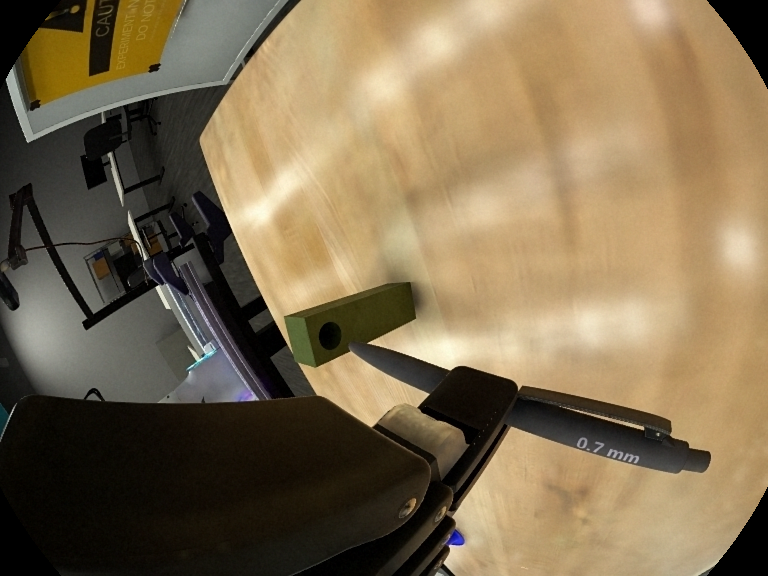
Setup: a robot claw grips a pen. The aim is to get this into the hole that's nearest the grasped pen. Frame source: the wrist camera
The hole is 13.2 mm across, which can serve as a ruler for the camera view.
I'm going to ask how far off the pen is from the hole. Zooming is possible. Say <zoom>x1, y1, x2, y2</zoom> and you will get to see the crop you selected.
<zoom>300, 300, 410, 410</zoom>
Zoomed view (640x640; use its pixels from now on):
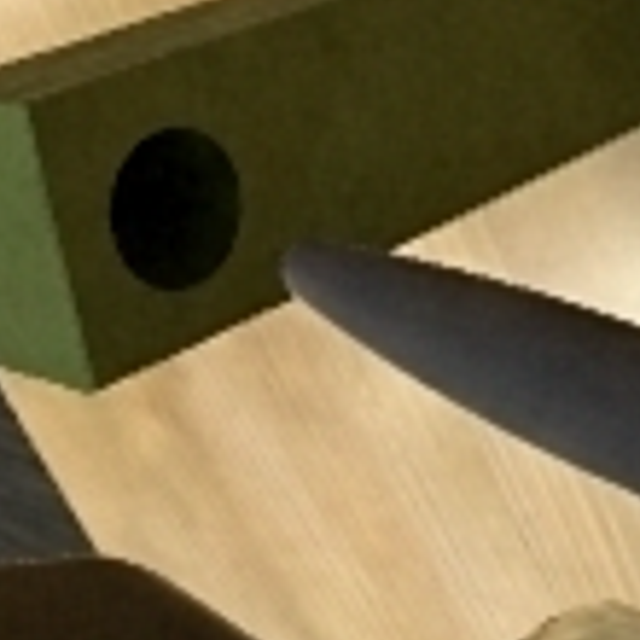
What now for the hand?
Swing the pen's tail end 10.6° toward the top of the picture, pivoting on its leading end. Shift the pen 0.0029 m toward the top of the picture and 0.0024 m nearer to the camera. Then slide it straight in.
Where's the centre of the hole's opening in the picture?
[177, 209]
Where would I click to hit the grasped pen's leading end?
[299, 264]
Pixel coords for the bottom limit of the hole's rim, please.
[166, 291]
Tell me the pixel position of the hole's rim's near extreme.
[110, 198]
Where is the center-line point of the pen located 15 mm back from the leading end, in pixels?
[440, 324]
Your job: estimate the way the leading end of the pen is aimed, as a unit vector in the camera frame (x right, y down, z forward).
[-0.72, -0.14, 0.68]
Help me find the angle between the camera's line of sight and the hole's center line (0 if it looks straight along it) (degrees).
37.4
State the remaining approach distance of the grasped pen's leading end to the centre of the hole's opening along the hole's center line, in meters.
0.0125 m
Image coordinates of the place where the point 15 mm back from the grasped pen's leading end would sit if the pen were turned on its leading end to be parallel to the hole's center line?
[443, 284]
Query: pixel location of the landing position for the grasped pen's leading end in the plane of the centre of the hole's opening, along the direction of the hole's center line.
[196, 248]
